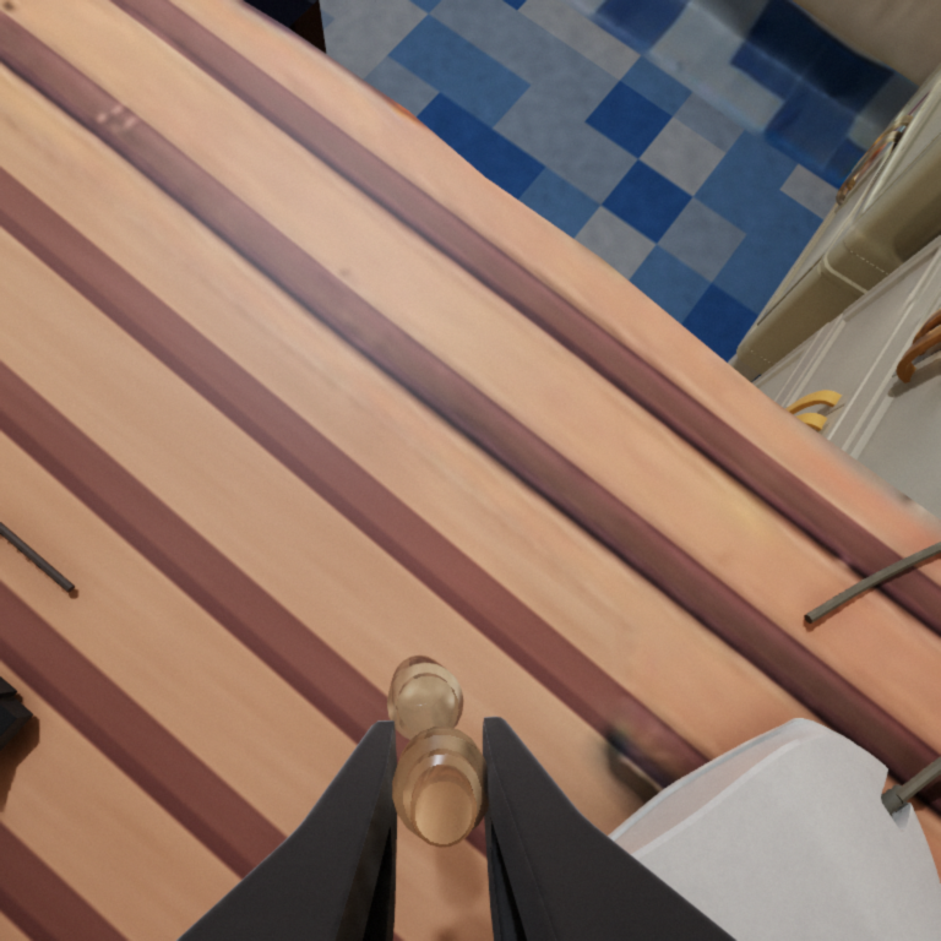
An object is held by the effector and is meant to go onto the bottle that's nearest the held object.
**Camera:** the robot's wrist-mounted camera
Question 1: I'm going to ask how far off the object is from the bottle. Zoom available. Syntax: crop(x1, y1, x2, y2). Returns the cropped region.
crop(310, 620, 590, 900)
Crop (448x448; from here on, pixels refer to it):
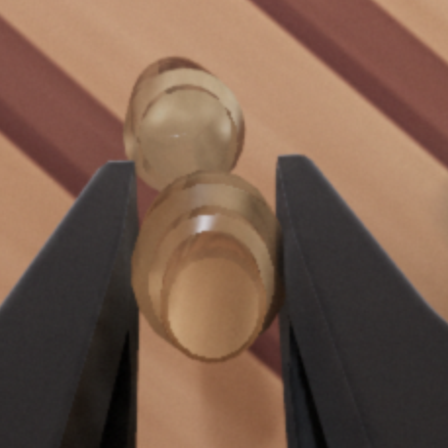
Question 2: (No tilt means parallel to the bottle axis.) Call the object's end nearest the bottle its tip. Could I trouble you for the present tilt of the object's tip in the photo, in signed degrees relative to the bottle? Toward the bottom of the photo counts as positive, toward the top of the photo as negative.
+1.6°
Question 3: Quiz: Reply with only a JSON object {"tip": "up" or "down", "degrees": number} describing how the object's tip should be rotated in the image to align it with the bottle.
{"tip": "up", "degrees": 1.6}
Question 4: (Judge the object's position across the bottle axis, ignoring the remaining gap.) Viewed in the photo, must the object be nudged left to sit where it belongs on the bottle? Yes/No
Yes
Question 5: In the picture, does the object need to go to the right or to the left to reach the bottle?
It needs to go to the left.
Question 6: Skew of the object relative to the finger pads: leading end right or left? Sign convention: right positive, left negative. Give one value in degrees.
-0.1
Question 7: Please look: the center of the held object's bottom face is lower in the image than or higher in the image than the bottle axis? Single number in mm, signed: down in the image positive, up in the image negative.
+9
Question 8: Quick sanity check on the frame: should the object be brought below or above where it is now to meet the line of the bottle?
Above
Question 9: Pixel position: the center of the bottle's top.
(187, 141)
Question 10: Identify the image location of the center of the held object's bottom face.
(209, 244)
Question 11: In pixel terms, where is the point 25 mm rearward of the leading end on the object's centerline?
(212, 296)
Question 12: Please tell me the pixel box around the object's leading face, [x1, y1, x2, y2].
[139, 170, 279, 321]
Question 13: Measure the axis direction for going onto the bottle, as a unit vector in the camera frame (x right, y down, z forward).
[-0.09, 0.23, 0.97]
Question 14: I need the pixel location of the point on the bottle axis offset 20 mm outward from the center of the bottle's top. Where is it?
(194, 163)
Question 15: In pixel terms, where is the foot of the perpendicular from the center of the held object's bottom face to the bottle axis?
(189, 146)
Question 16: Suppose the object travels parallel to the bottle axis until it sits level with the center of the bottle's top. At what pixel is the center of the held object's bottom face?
(207, 235)
